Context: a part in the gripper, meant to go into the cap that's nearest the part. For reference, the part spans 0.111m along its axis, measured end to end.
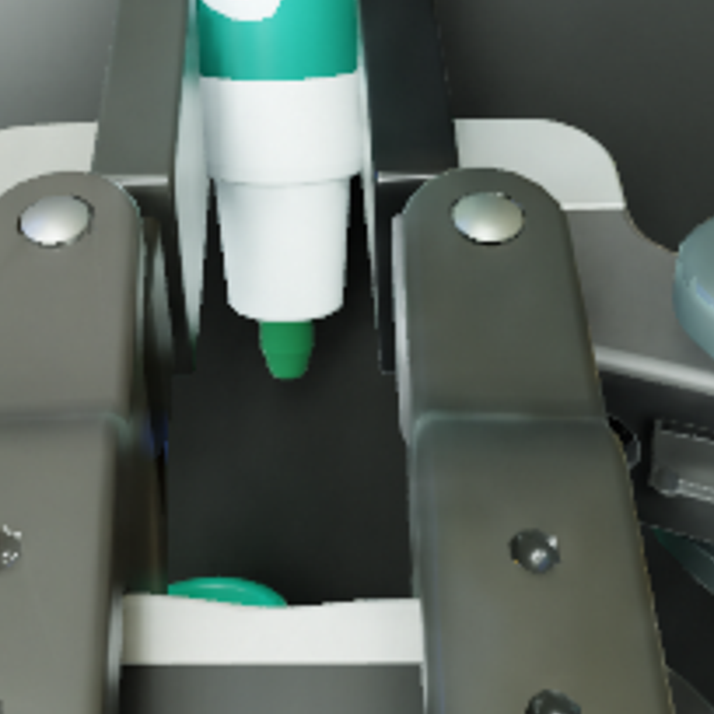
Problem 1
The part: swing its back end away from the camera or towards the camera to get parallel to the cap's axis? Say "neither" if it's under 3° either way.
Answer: neither
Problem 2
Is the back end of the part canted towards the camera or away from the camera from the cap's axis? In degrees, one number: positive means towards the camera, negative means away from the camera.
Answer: 1
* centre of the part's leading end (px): [288, 374]
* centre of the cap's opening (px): [208, 613]
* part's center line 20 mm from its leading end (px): [281, 174]
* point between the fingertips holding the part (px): [277, 12]
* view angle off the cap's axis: 63°
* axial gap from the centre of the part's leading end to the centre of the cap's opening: 25 mm
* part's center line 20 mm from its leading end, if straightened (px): [278, 173]
